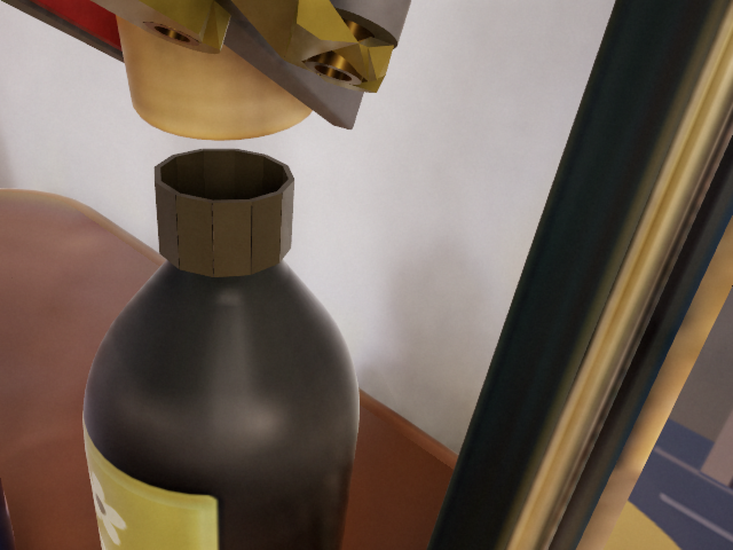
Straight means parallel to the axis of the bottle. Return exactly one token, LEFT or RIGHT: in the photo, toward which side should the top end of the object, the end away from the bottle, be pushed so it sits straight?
RIGHT
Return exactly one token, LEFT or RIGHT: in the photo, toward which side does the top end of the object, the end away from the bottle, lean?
LEFT
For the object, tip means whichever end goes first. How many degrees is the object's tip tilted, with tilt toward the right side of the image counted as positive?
4°
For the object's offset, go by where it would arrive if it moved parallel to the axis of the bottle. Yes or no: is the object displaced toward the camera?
Yes
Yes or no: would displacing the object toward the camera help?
No
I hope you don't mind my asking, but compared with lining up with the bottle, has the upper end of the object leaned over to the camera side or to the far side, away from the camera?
Camera side
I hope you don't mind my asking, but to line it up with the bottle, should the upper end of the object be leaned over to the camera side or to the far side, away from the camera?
Far side
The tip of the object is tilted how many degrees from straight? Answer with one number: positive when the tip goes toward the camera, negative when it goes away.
-7°
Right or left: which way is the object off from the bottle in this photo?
It's off to the right.
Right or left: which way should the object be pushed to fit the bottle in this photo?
It should be pushed to the left.
